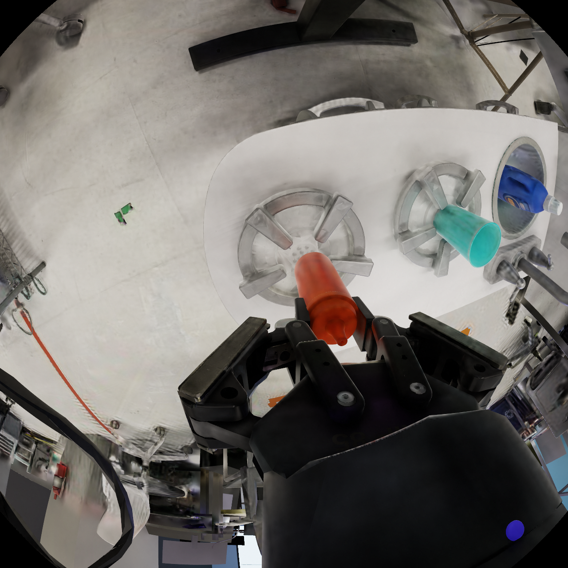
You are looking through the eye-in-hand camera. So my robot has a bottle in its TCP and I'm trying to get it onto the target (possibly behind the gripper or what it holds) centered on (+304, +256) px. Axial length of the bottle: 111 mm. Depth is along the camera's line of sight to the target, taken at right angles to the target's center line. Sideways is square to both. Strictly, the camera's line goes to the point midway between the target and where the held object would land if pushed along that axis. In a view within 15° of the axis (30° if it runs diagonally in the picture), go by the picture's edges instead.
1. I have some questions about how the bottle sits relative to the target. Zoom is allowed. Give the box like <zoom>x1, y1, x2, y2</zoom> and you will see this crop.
<zoom>230, 150, 450, 370</zoom>
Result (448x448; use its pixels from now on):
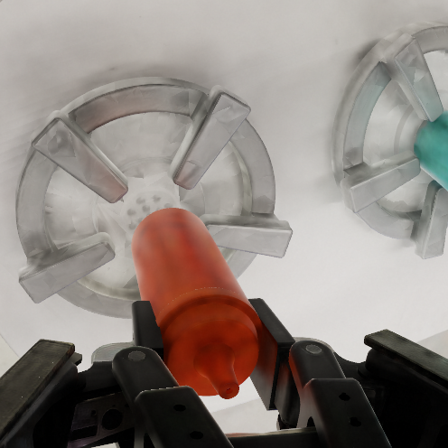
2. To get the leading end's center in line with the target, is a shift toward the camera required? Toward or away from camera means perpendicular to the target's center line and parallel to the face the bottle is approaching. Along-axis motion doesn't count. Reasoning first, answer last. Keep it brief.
Leading end at (170, 244), target at (151, 216)
Gap along the axis ≈ 23.7 mm
Pushed straight on, it lands at (160, 220)
Its miss has a component of 6.8 px away from the camera
Scale that way ≈ 1.77 px/mm
Offset = 6.8 / 1.77 = 3.8 mm
=> yes
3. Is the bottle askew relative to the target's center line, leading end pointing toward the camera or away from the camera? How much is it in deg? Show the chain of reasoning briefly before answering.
Leading end at (170, 244)
50 mm back along its center line: (189, 290)
If it were straight, that would be at (198, 313)
The difference has a component of 23.0 px toward the camera
At about 2.07 px/mm, that's 23.0 / 2.07 = 11.1 mm
Its back end leans asin(11.1 / 50) = 13° that way, so its leading end points away from the camera
=> 13 degrees away
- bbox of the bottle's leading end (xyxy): [131, 207, 209, 281]
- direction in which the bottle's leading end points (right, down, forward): [-0.03, -0.38, 0.93]
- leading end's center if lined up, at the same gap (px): (161, 240)
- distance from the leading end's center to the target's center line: 4.9 mm
